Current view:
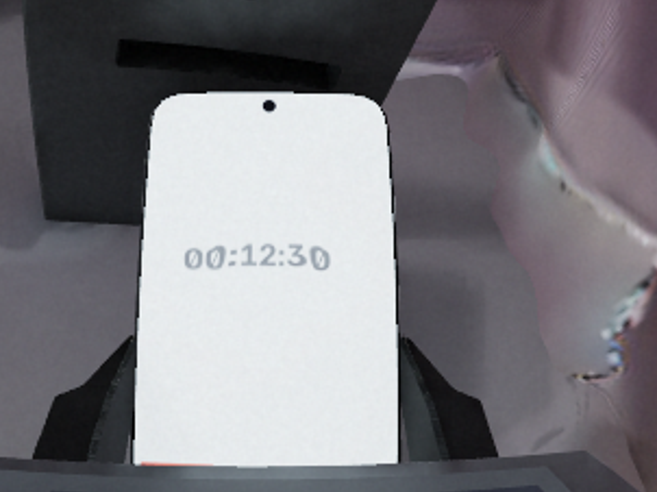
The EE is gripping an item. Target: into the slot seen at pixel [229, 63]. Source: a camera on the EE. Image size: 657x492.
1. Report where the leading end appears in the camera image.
(269, 96)
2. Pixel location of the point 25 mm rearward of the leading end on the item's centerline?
(268, 171)
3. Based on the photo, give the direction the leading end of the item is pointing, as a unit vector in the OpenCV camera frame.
[0.02, -0.98, 0.18]
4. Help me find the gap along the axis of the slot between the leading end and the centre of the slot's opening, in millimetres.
16.4 mm
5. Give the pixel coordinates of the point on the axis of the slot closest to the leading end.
(231, 98)
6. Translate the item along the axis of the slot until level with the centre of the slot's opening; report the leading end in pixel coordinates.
(265, 62)
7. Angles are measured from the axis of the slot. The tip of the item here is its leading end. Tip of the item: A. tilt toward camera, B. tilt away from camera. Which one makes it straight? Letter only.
B
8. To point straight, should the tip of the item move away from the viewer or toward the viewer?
away
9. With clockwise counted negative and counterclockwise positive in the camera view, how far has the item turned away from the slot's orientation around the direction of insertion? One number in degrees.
+14°
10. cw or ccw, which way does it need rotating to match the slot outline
cw
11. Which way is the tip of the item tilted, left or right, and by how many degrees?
Right, 4 degrees
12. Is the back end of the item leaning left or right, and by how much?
Left, 4°
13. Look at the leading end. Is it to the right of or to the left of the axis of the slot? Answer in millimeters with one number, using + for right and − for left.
11.4
